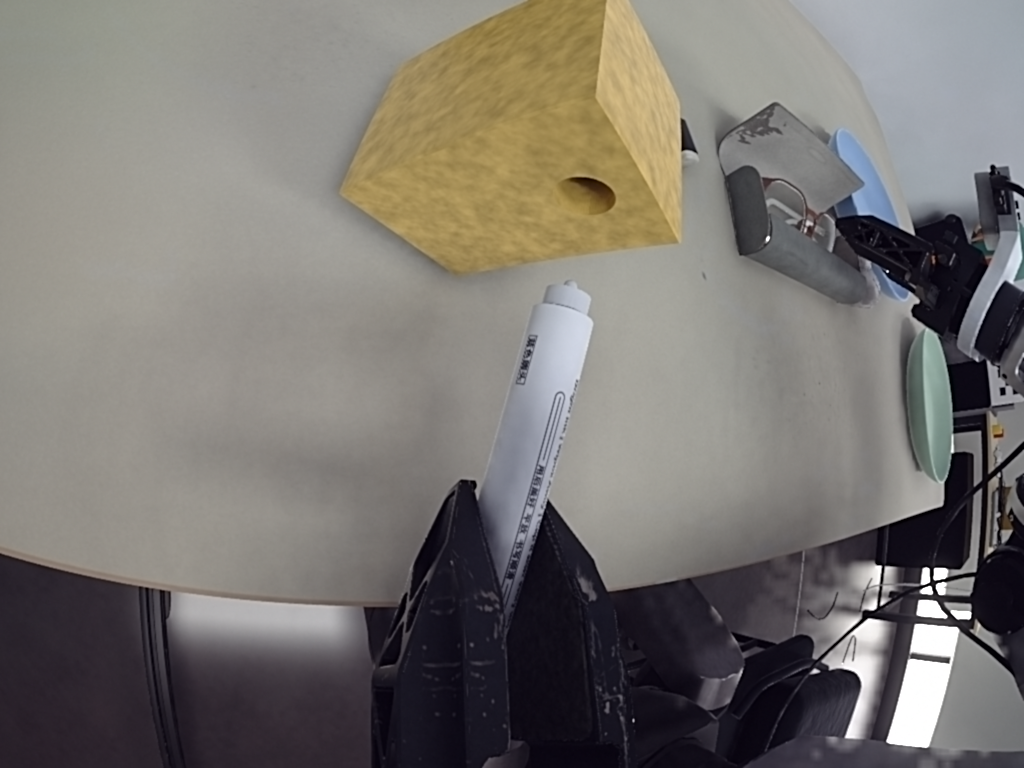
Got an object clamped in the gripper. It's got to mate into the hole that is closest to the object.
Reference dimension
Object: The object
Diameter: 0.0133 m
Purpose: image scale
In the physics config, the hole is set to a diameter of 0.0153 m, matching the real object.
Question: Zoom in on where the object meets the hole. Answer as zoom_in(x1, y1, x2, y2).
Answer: zoom_in(330, 120, 760, 550)
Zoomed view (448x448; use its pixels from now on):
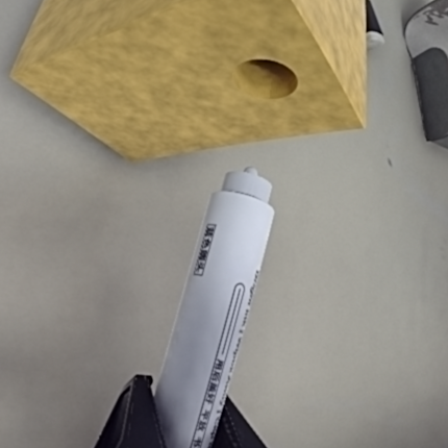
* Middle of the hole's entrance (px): (265, 79)
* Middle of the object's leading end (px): (251, 166)
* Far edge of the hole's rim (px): (262, 98)
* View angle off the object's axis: 70 degrees
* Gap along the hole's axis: 25.1 mm
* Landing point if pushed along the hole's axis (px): (265, 71)
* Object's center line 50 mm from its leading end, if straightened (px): (211, 417)
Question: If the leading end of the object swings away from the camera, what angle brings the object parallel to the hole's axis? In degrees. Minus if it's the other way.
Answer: 7
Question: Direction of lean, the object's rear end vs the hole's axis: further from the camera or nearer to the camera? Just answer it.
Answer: Further
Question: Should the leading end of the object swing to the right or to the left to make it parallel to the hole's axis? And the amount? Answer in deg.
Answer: Left, 6 degrees
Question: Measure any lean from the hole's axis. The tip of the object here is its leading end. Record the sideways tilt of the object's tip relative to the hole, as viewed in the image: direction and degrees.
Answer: Right, 6°
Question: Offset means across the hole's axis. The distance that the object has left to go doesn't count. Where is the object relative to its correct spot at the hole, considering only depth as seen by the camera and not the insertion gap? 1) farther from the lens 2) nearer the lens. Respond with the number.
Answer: 2
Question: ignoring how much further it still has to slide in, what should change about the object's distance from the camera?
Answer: make it farther
